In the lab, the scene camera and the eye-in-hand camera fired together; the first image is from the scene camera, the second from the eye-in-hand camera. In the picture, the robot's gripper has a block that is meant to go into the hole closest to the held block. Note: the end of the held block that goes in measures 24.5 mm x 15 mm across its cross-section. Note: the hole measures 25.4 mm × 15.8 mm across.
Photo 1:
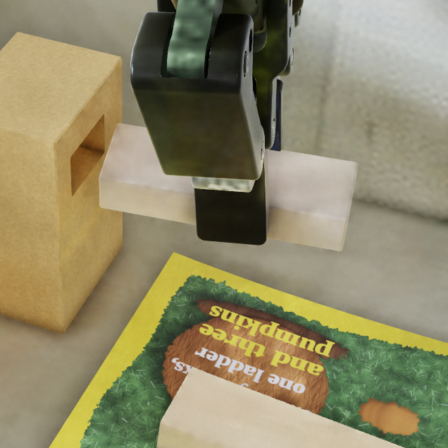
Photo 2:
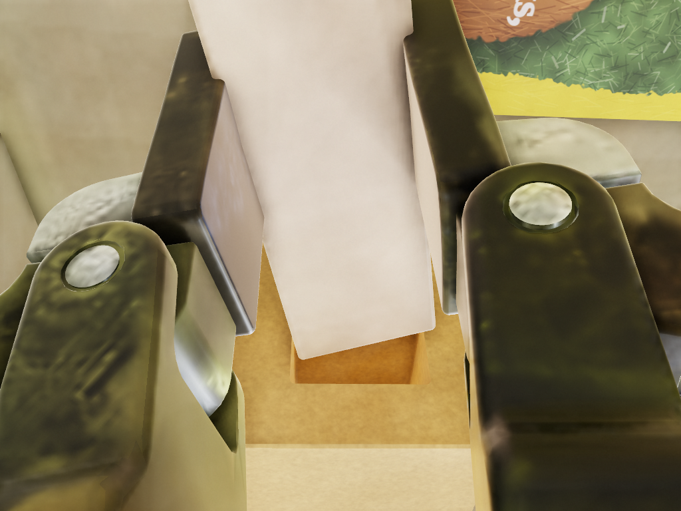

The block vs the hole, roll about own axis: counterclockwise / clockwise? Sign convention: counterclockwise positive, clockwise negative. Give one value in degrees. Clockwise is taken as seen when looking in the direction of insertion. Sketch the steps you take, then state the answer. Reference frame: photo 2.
Across its leading end, its midline runs from (294, 332) to (425, 301)
Matched to the hole, that would run from (294, 324) to (427, 309)
So it's rolled about 9° counterclockwise
Final answer: 9

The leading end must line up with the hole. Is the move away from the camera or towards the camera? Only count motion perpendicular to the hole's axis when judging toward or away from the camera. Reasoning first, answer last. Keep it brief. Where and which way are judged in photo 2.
Photo 2: leading end at (360, 316), hole at (359, 348)
Photo 1: leading end at (108, 164), hole at (88, 154)
Let g be the gap along the axis, d the offset away from photo 2's camera, and s the offset to the right in photo 2
s ≈ -0.2 mm
In photo 2 it looks 5.7 mm out along the axis: 0.62 g + 0.78 d = 5.7
In photo 1 it looks 6.9 mm out along the axis: 0.94 g + 0.2 d - 0.28 s = 6.9
Solving: g = 6.9 mm, d = 1.8 mm
Final answer: Towards

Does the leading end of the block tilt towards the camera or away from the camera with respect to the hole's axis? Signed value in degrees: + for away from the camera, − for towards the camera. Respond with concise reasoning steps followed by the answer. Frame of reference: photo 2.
If it were straight, the block would be seen about 41° from end-on
It's seen about 43° from end-on
Its rear end leans 43 - 41 = 2° away from the camera, so its leading end points towards the camera
Final answer: -2

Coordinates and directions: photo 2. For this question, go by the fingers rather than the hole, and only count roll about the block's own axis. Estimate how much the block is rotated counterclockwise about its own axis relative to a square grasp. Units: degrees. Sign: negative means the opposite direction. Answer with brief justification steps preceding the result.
Across its leading end, its midline runs from (294, 332) to (425, 301)
Square in the fingers, that would run from (294, 324) to (427, 308)
So it's rolled about 9° counterclockwise
Final answer: 9

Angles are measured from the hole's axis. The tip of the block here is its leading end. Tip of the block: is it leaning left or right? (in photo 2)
Right.

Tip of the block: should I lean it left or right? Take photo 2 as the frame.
Left.
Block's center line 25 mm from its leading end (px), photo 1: (185, 178)
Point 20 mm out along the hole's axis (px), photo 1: (145, 170)
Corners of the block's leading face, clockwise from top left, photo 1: (117, 121), (117, 153), (99, 208), (98, 177)
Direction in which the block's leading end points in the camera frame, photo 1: [-0.97, -0.18, 0.17]
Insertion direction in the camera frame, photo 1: [-0.91, -0.27, 0.32]
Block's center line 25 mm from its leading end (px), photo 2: (339, 208)
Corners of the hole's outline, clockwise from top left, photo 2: (292, 316), (421, 317), (431, 384), (289, 383)
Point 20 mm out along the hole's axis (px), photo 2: (365, 273)
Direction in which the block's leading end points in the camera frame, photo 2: [0.15, 0.74, 0.65]
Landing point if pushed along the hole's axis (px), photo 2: (358, 341)
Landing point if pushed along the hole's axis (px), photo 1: (88, 159)

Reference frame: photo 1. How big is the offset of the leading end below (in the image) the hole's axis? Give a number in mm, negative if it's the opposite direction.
1.4

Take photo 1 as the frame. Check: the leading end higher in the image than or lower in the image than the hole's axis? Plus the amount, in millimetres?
1.4 mm lower

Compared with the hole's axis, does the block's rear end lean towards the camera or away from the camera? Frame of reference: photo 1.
Away

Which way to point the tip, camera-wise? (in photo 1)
Away from the camera.
